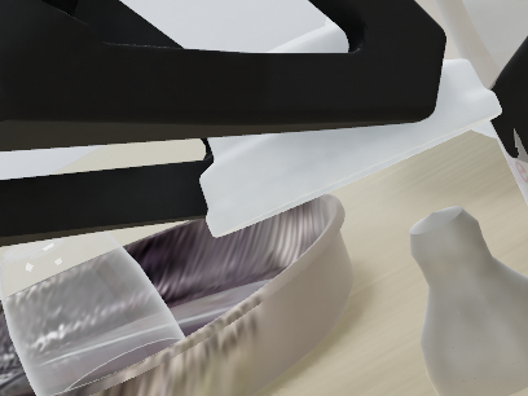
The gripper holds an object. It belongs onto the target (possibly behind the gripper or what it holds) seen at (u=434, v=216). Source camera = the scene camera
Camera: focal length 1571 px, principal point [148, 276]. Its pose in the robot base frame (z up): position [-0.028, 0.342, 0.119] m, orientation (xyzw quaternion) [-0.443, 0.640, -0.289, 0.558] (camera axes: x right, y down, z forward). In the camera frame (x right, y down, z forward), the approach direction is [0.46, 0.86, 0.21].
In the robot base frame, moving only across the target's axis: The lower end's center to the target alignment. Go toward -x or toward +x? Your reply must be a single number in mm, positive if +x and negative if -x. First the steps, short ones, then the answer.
Move to the right ≈ 8.5 mm, along [-0.04, -1.00, 0.00]
Move away from the viewer ≈ -1.3 mm, along [1.00, -0.04, 0.00]
x: 8.5 × -0.04 + -1.3 × 1.0 = -1.6 mm
Final answer: -1.6
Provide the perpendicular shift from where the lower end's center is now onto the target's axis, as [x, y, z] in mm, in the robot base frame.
[-1.6, -8.5, 0.0]
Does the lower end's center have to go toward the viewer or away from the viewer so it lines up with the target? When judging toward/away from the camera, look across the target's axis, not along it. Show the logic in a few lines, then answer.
Lower end at [357, 177], target at [434, 216]
Gap along the axis ≈ 11.3 mm
Pushed straight on, it lands at [386, 237]
Its miss has a component of 2.0 px away from the viewer
Scale that way ≈ 1.54 px/mm
Offset = 2.0 / 1.54 = 1.3 mm
Final answer: toward
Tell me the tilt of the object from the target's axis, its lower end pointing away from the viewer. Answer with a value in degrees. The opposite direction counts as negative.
-13
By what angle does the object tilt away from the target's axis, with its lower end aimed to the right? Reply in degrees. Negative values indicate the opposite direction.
-2
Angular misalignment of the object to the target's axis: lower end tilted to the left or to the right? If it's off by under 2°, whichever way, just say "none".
left
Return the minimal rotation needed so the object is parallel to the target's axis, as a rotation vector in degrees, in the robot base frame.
[-3, -13, 0]
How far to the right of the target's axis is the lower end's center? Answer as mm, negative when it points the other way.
-8.5
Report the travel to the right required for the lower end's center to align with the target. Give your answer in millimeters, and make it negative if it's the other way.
8.5
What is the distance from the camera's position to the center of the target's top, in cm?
26.4 cm
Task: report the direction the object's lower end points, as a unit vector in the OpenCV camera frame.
[0.40, 0.92, -0.01]
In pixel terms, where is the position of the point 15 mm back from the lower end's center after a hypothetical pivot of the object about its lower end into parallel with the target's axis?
[317, 97]
